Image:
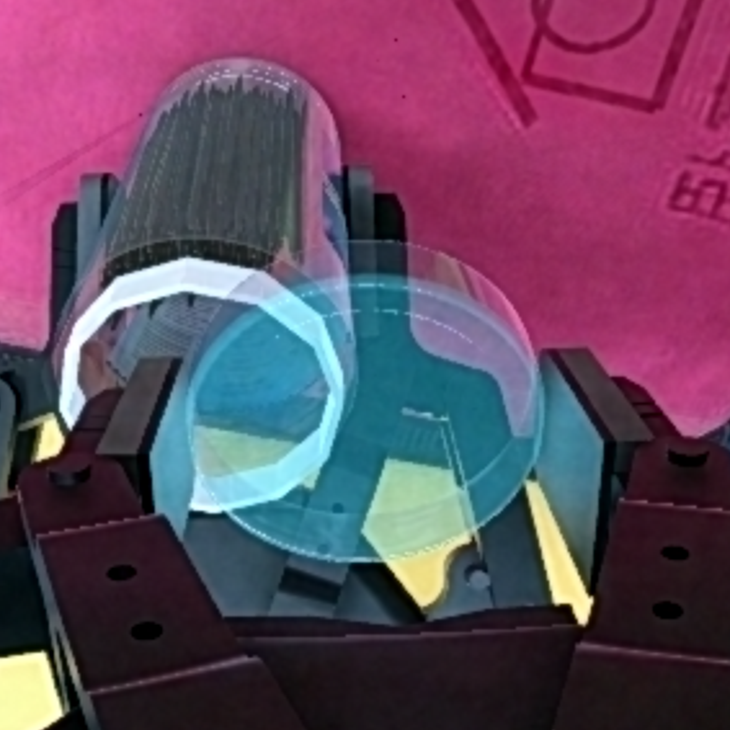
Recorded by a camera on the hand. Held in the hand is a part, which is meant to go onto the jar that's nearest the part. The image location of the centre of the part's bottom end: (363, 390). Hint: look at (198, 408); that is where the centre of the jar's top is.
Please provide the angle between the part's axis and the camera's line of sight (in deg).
36 deg
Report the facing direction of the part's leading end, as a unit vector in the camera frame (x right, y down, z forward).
[-0.02, -0.48, 0.88]
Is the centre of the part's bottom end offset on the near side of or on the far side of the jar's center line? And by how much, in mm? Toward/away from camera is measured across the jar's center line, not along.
near side, 9.6 mm
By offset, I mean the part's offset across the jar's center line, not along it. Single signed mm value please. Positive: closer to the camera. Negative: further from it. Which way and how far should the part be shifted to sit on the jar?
-9.6
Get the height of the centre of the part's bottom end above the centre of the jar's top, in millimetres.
5.7 mm
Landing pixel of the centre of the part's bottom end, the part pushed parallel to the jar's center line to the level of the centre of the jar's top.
(362, 370)
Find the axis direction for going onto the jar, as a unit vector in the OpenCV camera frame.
[-0.01, -0.47, 0.88]
